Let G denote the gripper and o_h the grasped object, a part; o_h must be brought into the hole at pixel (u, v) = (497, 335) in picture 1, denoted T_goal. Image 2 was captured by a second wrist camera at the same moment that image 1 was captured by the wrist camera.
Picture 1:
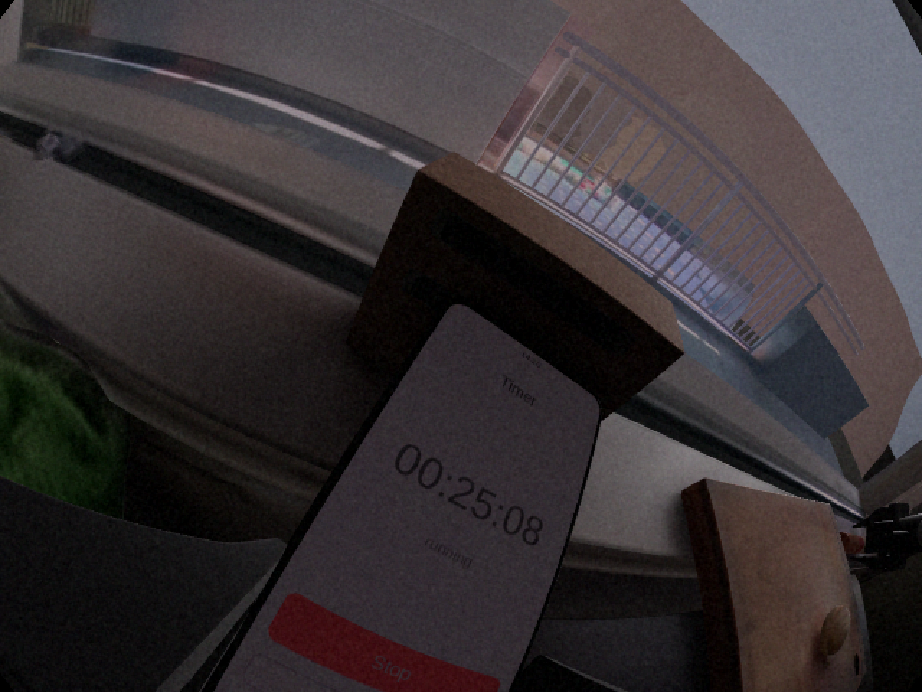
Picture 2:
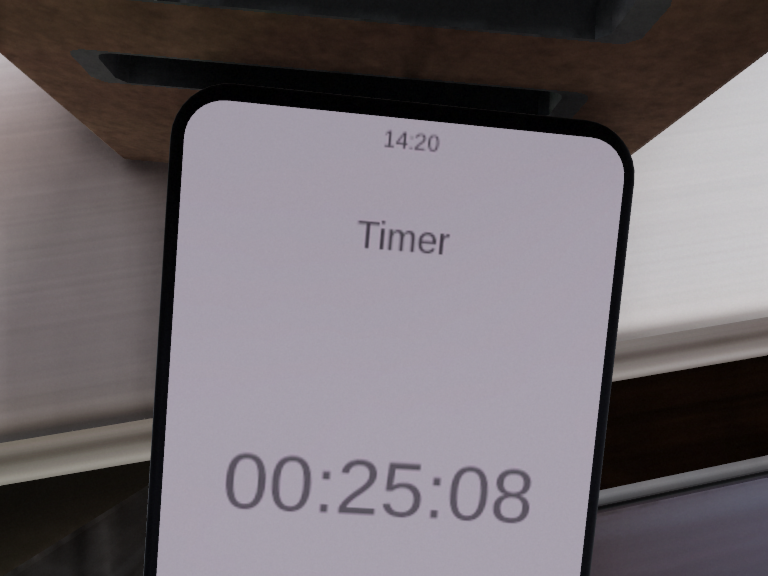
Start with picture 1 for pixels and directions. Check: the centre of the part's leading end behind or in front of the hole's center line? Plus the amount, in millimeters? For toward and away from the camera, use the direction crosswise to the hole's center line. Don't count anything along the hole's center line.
0 mm
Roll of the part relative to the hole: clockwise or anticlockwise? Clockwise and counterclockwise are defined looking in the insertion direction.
Clockwise
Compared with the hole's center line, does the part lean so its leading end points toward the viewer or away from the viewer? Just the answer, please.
Toward
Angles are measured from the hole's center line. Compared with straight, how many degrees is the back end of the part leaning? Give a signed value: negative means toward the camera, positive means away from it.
+10°
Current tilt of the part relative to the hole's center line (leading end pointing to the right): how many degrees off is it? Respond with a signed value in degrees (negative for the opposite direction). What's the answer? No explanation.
+3
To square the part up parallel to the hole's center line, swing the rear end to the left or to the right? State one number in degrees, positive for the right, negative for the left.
+3
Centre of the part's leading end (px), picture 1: [528, 353]
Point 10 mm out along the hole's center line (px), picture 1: [490, 350]
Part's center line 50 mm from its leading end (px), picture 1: [480, 469]
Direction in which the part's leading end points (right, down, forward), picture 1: [0.39, -0.68, 0.62]
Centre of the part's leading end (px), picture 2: [411, 106]
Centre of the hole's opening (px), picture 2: [333, 87]
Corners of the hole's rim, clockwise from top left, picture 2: [93, 51], [565, 92], [546, 118], [119, 82]
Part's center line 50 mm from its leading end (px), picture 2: [384, 412]
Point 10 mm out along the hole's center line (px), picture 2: [328, 145]
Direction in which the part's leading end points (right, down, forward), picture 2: [0.09, -0.99, -0.07]
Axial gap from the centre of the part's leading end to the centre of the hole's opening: 4 mm
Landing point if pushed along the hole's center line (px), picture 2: [413, 83]
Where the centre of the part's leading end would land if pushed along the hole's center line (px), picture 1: [530, 347]
